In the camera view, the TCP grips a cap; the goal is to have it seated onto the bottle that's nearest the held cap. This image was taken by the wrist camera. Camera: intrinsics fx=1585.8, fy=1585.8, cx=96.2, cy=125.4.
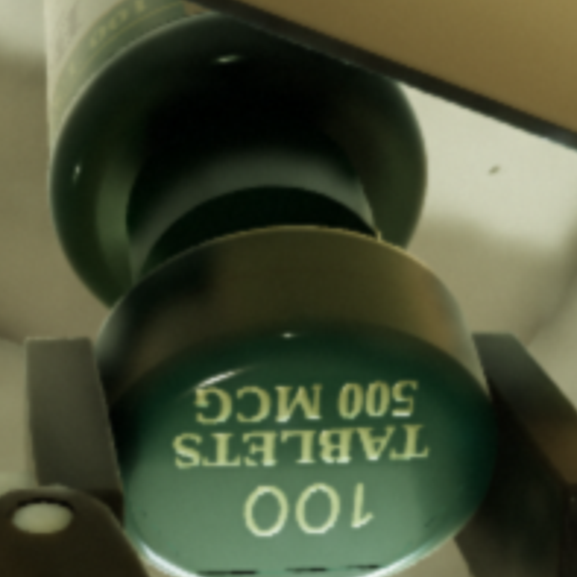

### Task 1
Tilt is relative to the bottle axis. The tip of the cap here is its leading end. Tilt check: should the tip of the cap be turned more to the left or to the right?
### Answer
left
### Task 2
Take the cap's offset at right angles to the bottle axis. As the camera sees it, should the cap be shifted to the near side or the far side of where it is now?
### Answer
the far side
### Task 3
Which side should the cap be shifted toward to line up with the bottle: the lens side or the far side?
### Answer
the far side
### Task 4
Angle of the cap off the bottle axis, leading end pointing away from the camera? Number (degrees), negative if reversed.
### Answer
-9
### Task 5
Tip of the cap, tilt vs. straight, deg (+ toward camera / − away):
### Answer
9°
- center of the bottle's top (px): x=263, y=297
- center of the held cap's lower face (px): x=278, y=364
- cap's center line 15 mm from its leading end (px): x=296, y=477
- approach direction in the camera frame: [-0.04, -0.47, 0.88]
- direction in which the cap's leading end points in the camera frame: [-0.02, -0.61, 0.79]
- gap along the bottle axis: 23.4 mm
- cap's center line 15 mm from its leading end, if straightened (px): x=301, y=459
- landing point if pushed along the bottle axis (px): x=250, y=243
